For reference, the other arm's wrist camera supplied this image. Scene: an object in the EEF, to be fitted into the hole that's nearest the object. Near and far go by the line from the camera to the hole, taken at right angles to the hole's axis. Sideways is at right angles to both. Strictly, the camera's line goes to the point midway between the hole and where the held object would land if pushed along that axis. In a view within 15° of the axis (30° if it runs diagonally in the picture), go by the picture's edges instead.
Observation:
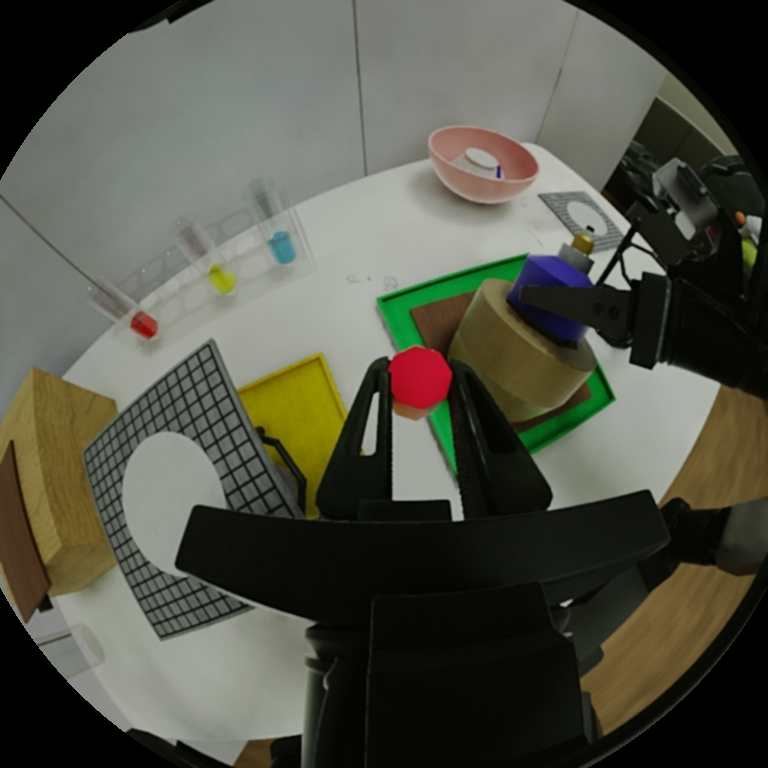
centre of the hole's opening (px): (543, 319)
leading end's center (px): (545, 314)
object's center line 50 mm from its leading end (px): (575, 258)
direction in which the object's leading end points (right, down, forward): [-0.26, 0.72, 0.64]
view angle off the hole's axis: 73 degrees
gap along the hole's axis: 0.0037 m
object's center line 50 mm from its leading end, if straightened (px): (579, 260)
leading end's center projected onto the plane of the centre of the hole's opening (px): (542, 318)
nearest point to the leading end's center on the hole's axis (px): (545, 315)

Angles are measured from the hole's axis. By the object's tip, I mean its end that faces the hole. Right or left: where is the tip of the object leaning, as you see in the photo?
right

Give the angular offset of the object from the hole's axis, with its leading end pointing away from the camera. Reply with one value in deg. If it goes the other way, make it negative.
-2

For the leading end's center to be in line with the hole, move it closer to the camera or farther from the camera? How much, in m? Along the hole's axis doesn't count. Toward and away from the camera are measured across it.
Unclear from this view: somewhere between 0.0020 m closer and 0.0100 m farther. A closer look or another angle would help.
